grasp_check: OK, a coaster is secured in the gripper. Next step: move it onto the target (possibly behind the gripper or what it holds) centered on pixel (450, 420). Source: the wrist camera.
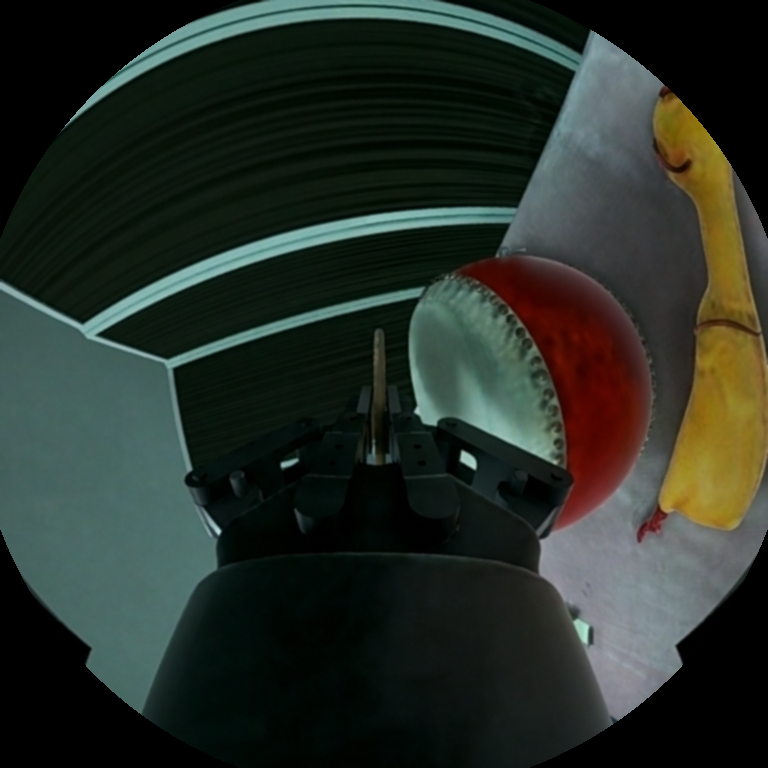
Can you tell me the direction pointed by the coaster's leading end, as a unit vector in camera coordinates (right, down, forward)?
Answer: [1.00, -0.01, 0.02]

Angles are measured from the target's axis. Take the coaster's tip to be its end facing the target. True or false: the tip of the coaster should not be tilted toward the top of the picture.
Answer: False

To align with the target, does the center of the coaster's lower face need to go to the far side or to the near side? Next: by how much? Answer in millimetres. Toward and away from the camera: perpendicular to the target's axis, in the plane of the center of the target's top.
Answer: Unclear from this view: somewhere between 1 mm to the near side and 9 mm to the far side. A closer look or another angle would help.

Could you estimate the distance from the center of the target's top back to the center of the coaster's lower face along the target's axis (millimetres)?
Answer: 54 mm

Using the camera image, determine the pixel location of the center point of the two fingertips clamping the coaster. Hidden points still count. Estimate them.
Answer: (379, 407)

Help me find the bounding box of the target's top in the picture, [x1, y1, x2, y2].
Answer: [408, 298, 525, 532]

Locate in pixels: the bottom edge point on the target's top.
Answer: (482, 529)

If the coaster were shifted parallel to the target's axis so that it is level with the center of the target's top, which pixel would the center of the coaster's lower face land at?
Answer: (450, 416)

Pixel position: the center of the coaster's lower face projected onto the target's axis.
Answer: (383, 441)

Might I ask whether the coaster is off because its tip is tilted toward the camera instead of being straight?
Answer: Yes

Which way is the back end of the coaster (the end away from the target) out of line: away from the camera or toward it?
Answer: Away from the camera

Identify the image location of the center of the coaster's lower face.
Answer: (383, 438)
